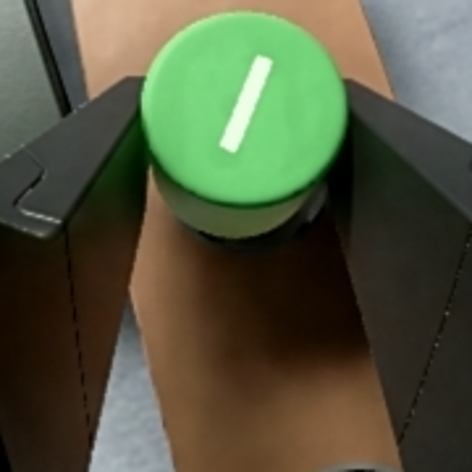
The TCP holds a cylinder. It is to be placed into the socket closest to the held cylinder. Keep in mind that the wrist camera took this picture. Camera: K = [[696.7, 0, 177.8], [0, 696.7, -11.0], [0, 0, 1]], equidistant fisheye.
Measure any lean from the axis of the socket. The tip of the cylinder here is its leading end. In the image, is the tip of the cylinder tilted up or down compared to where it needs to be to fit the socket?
down
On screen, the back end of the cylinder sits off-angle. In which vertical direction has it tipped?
Up
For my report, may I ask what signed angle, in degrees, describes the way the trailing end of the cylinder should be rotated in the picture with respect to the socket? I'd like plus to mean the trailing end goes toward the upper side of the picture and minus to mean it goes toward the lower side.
-3°
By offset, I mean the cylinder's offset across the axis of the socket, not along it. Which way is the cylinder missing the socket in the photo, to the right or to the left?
It's missing it to the left.
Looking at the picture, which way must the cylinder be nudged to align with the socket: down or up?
Down
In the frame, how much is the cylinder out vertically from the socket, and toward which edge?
1.1 mm, toward the top edge
